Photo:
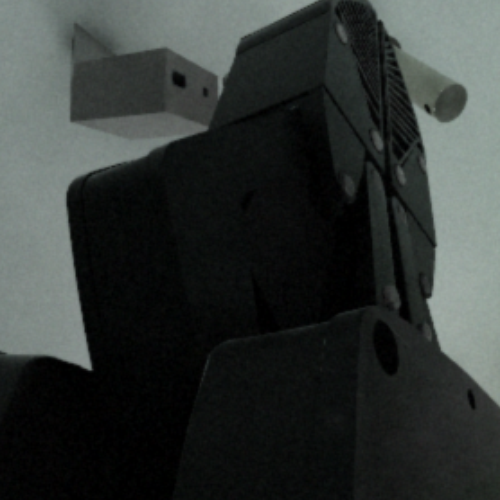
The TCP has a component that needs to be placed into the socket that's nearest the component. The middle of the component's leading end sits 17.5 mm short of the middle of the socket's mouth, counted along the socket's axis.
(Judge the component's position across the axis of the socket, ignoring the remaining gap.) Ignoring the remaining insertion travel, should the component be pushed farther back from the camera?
Yes.

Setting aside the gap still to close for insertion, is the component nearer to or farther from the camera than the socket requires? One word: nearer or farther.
nearer

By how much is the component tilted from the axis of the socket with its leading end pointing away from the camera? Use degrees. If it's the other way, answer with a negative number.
-14

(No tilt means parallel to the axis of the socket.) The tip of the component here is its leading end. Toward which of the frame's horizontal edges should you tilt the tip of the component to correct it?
Toward the top edge

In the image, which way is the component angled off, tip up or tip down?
Tip down
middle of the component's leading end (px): (224, 87)
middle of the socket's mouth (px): (179, 79)
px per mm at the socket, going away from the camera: 1.5
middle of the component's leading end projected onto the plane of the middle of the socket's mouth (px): (175, 93)
